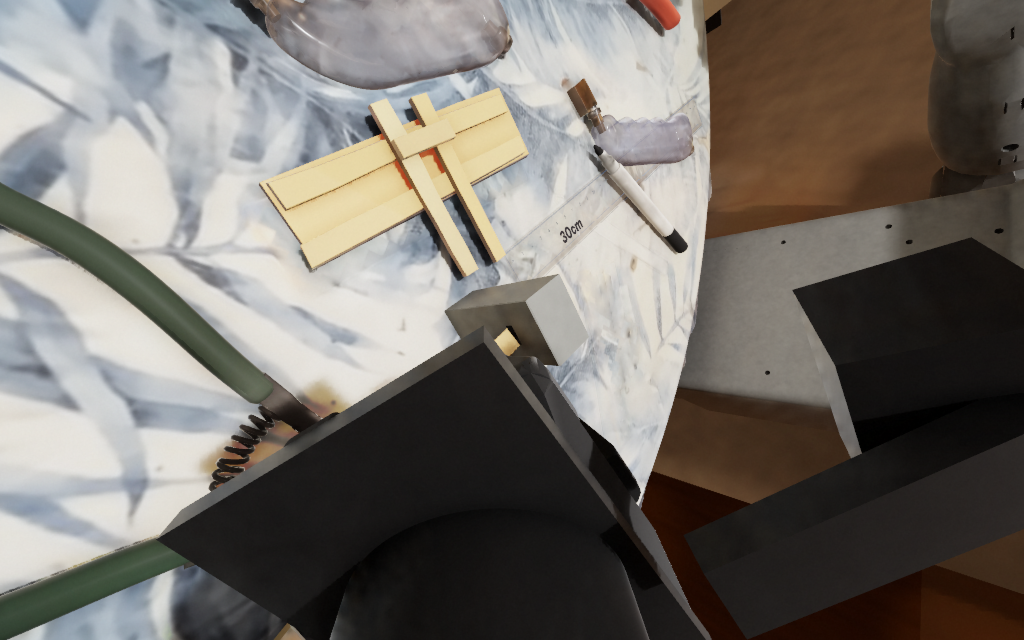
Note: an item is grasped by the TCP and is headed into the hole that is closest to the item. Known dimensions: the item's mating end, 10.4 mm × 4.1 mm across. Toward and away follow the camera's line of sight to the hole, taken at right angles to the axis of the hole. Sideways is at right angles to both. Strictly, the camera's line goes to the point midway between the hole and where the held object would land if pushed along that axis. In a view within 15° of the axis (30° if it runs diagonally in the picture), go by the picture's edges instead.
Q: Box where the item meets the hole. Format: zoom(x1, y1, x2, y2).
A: zoom(470, 280, 570, 380)
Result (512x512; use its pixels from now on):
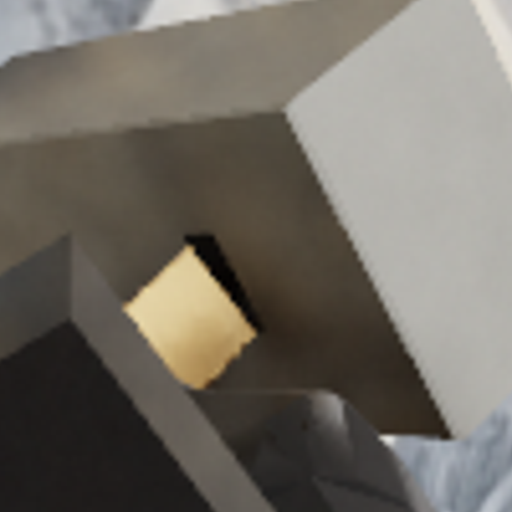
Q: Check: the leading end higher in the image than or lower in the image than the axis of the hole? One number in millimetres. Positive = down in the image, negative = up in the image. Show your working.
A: Leading end at (222, 291), hole at (224, 284)
Gap along the axis ≈ 0.8 mm
Pushed straight in, it lands at (227, 286)
Its miss has a component of 3.7 px down in the image
Scale that way ≈ 10.94 px/mm
Offset = 3.7 / 10.94 = 0.3 mm
=> 0.3
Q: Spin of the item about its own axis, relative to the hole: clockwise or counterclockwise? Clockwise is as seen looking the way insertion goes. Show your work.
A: Across its leading end, its midline runs from (184, 250) to (259, 332)
Matched to the hole, that would run from (192, 248) to (251, 333)
So it's rolled about 20° counterclockwise
=> Counterclockwise
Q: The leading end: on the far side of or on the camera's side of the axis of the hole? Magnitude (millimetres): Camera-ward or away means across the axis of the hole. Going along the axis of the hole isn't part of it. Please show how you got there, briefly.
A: Leading end at (222, 291), hole at (224, 284)
Gap along the axis ≈ 0.8 mm
Pushed straight in, it lands at (227, 286)
Its miss has a component of 0.7 px towards the camera
Scale that way ≈ 5.47 px/mm
Offset = 0.7 / 5.47 = 0.1 mm
=> 0.1 mm to the camera's side
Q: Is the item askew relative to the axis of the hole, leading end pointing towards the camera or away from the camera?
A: Towards
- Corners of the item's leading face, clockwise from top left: (177, 255), (191, 245), (267, 327), (252, 336)
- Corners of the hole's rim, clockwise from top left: (182, 234), (212, 232), (267, 333), (236, 333)
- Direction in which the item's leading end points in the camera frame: [0.67, -0.63, 0.40]
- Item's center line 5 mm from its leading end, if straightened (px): (185, 322)
